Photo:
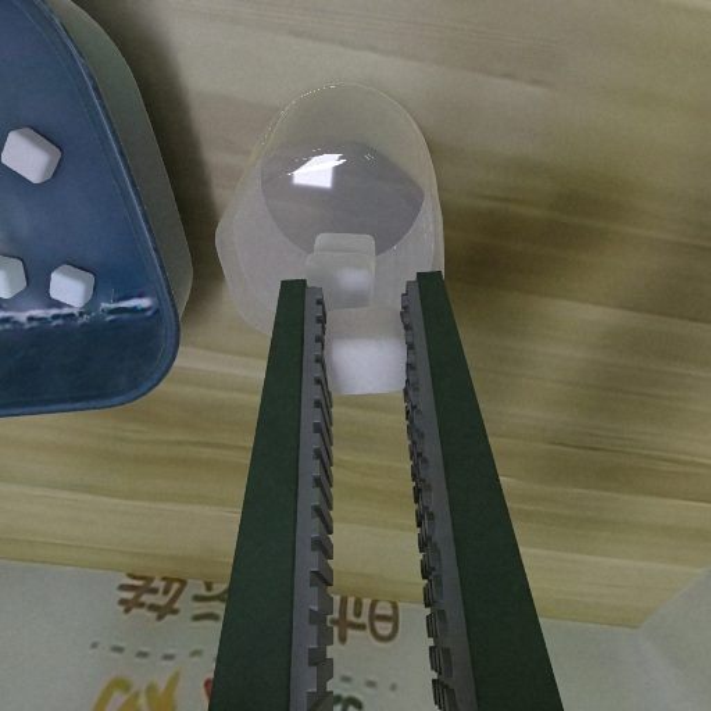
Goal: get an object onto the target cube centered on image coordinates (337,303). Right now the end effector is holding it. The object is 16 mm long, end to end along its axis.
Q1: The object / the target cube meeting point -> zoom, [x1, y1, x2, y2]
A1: [250, 190, 480, 420]
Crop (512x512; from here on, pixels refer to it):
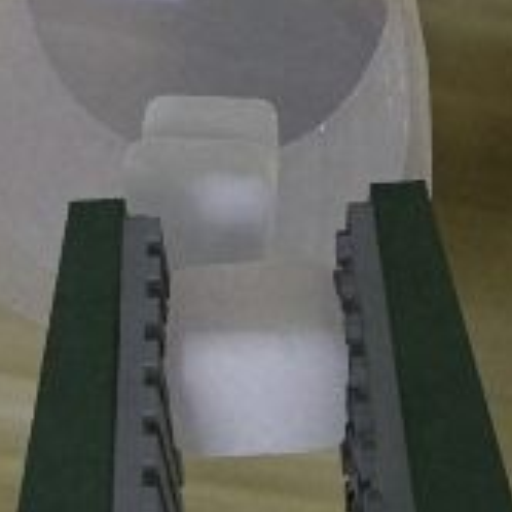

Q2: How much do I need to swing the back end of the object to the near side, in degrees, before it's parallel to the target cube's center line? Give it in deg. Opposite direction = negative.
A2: -1

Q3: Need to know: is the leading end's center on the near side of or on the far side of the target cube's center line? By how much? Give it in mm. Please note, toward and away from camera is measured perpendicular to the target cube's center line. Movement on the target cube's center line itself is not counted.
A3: 1 mm to the far side

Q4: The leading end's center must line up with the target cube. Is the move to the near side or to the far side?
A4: near side

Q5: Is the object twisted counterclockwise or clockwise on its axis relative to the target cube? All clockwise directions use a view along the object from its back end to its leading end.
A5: counterclockwise

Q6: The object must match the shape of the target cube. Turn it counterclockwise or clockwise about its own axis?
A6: clockwise
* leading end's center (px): x=253, y=310
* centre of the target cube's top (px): x=194, y=253
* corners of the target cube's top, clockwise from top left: x=121, y=182, x=270, y=189, x=261, y=318, x=124, y=312
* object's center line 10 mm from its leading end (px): x=256, y=366
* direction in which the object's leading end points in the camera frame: [-0.01, -0.56, 0.83]
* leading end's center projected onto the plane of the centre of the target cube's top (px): x=253, y=268
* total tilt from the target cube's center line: 2°
